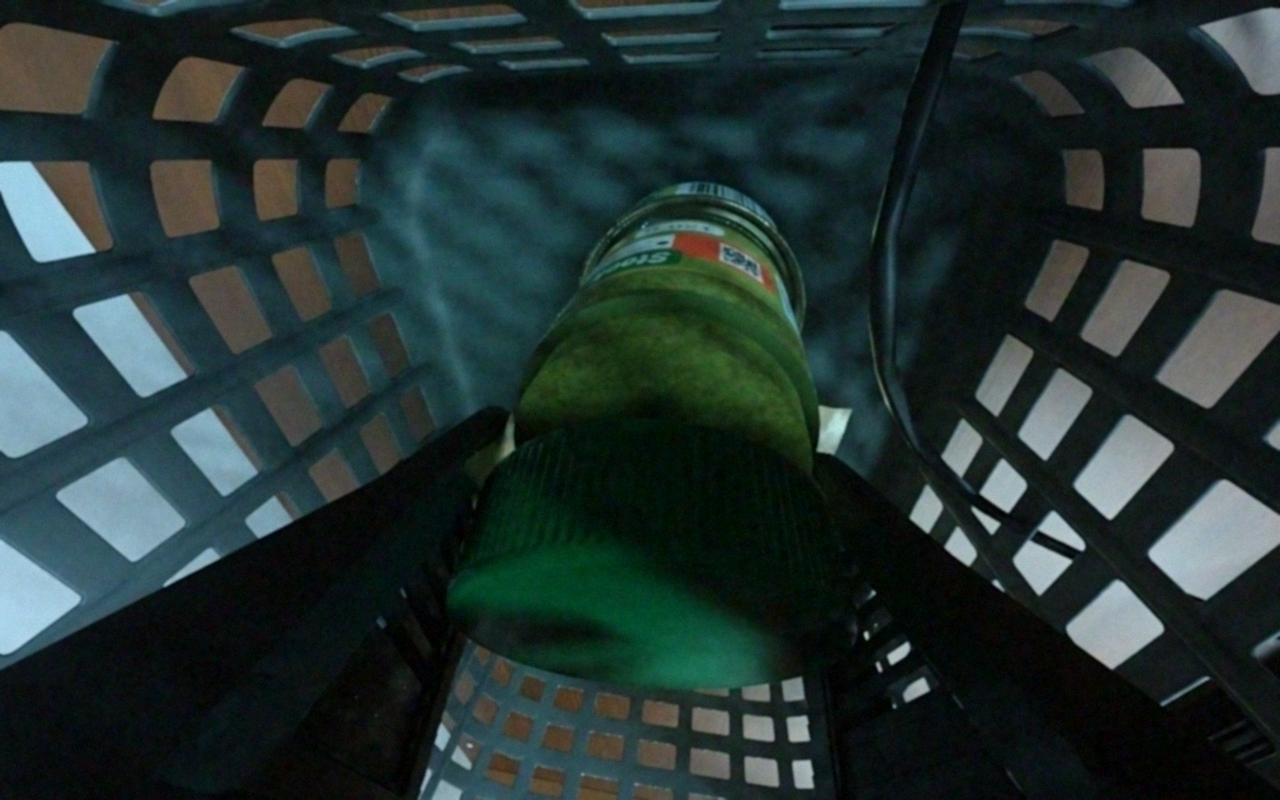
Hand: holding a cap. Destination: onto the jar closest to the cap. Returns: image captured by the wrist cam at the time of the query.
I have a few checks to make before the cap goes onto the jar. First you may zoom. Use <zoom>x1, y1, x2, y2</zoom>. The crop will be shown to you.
<zoom>430, 240, 950, 760</zoom>
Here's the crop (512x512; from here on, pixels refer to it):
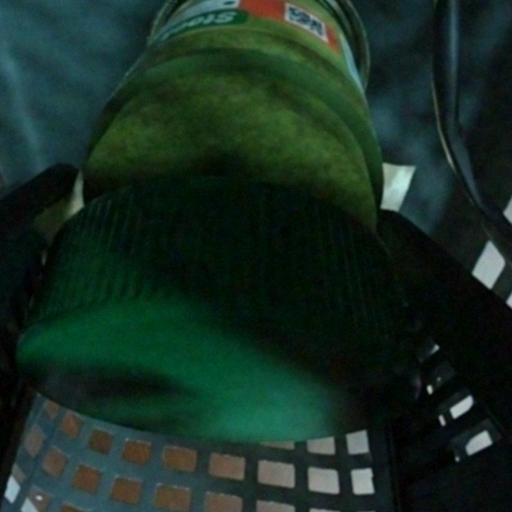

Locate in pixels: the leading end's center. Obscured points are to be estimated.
(217, 286)

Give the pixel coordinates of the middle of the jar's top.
(221, 227)

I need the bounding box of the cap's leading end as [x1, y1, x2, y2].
[51, 176, 392, 349]

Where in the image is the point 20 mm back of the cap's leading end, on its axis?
(212, 396)

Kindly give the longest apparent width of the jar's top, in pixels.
300 px

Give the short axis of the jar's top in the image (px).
219 px

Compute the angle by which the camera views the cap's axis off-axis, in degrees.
62 degrees

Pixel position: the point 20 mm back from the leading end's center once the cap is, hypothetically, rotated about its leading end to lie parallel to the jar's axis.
(202, 386)

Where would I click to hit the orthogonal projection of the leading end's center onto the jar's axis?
(217, 253)

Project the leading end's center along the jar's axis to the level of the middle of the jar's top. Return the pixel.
(222, 259)

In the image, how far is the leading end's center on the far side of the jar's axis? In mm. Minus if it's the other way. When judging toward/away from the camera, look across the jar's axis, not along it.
9.4

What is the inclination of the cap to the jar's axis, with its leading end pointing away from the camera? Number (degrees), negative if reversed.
-10

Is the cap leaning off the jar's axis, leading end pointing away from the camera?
No

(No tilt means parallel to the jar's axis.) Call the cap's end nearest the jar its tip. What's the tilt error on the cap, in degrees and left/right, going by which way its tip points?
6° left

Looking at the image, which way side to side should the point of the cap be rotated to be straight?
Right

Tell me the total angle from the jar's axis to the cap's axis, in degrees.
11 degrees
